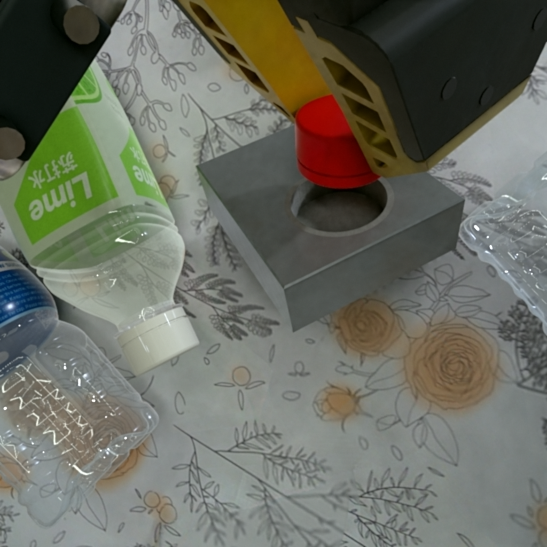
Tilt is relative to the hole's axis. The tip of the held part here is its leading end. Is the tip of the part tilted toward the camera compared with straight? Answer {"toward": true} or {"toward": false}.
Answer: {"toward": true}
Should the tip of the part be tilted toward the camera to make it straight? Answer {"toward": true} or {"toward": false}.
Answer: {"toward": false}
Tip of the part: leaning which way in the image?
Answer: Left
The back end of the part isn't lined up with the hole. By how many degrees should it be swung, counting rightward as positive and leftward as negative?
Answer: -3.7°
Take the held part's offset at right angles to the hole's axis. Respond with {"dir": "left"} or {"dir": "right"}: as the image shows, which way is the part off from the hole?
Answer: {"dir": "right"}
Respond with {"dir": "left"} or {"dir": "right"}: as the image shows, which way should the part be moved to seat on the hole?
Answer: {"dir": "left"}
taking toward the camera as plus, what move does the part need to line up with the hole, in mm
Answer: +5 mm
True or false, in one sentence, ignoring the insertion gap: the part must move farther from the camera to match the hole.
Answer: False, it must not move farther from the camera.
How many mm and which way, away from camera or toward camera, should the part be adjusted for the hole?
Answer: 5 mm toward the camera.
